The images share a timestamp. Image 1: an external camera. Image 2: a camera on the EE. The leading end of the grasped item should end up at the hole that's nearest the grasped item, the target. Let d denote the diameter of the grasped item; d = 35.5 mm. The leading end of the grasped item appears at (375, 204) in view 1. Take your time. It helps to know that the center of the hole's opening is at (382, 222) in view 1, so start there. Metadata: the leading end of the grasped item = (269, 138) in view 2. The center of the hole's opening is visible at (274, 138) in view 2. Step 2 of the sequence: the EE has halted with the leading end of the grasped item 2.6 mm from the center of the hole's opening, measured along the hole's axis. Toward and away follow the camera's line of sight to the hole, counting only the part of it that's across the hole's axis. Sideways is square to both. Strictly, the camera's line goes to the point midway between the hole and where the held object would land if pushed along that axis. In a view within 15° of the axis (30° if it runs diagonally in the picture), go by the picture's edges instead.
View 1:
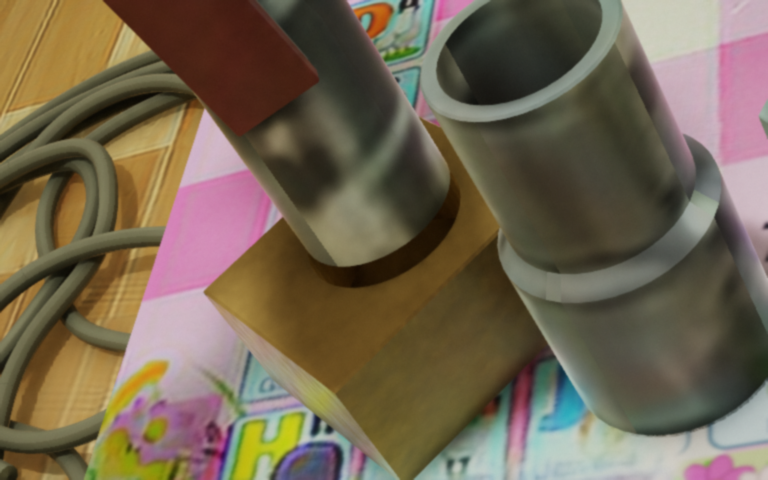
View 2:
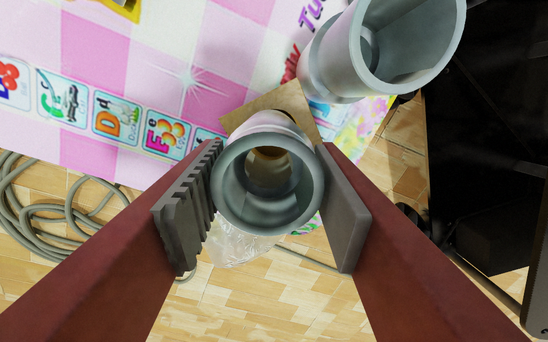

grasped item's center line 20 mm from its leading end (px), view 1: (332, 139)
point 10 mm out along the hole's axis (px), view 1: (362, 191)
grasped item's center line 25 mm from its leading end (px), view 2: (269, 148)
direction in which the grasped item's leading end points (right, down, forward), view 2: [-0.01, -0.36, 0.93]
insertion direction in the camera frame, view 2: [-0.05, -0.35, 0.94]
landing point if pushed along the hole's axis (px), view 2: (269, 137)
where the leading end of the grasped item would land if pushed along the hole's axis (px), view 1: (380, 212)
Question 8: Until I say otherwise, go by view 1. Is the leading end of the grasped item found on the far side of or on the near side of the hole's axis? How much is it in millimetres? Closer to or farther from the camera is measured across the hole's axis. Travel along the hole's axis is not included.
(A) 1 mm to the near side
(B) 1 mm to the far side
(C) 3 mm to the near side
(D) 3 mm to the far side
D
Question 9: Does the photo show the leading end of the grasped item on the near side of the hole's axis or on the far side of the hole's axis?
far side
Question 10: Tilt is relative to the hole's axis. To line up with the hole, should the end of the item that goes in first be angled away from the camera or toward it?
away
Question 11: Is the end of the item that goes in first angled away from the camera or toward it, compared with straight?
toward
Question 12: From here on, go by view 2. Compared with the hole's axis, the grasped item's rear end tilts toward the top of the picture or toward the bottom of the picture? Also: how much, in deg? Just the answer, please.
0.7° down
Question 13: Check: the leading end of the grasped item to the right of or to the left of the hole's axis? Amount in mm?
3 mm left
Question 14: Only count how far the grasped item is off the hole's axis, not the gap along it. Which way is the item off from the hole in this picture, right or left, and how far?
Left, 3 mm
